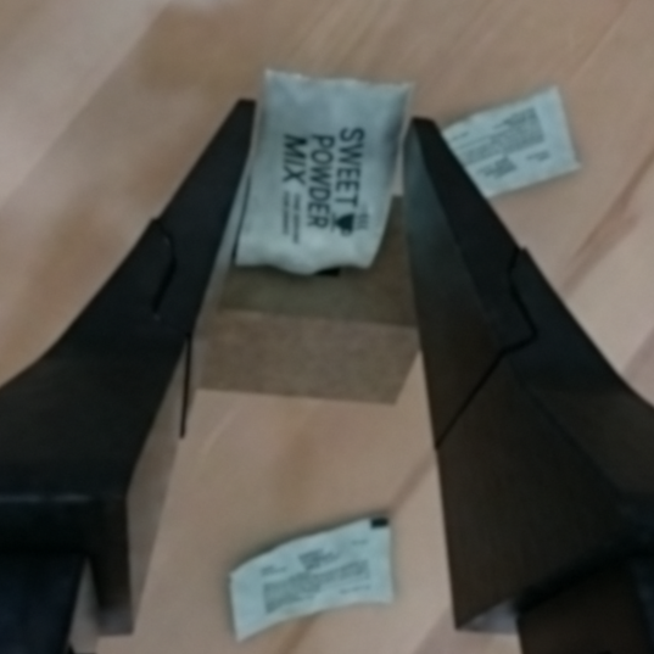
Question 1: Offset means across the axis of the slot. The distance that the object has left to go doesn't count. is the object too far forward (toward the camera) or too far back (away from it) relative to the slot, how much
too far forward, 2.0 mm

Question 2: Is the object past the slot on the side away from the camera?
No

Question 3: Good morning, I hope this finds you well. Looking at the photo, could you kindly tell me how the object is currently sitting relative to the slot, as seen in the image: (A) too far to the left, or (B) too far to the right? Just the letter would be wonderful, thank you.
B

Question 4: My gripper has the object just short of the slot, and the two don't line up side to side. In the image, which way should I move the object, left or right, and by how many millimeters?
Left, 6.2 mm

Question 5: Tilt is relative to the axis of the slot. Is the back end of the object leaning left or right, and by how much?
Left, 1.7°

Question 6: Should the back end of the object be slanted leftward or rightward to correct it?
It should be slanted rightward.

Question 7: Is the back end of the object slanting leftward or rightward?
It slants leftward.
